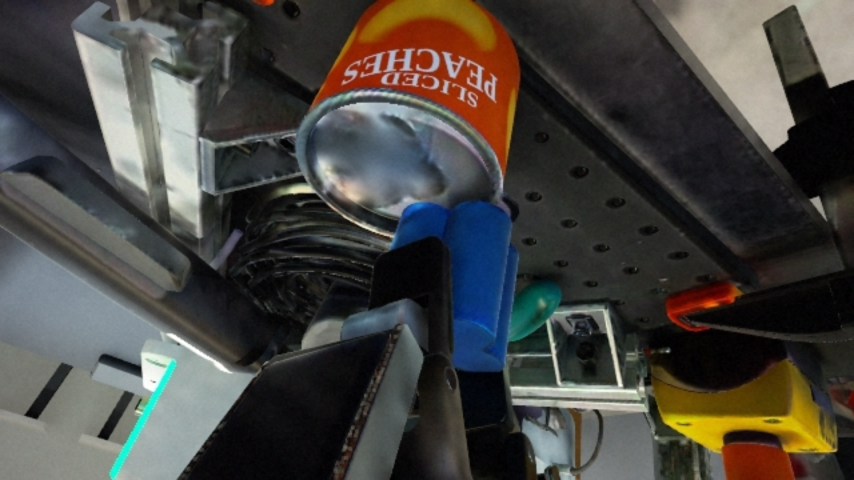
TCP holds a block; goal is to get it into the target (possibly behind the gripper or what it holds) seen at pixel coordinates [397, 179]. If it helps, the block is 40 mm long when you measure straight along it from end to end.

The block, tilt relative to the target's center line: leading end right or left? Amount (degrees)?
0 degrees
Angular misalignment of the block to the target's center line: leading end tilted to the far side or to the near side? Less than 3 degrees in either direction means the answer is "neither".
neither
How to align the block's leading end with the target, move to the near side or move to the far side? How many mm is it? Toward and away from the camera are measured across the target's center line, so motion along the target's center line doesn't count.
near side, 18 mm
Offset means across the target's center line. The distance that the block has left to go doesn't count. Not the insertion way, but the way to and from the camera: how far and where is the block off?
18 mm too far from the camera
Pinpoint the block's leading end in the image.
(460, 237)
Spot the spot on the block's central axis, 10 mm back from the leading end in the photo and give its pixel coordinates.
(455, 261)
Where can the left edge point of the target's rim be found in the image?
(306, 154)
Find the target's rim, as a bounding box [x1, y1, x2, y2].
[307, 102, 489, 236]
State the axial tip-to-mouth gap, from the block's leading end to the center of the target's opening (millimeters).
2 mm
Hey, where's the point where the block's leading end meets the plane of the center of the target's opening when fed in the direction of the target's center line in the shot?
(461, 233)
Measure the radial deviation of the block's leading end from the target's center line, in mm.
30 mm
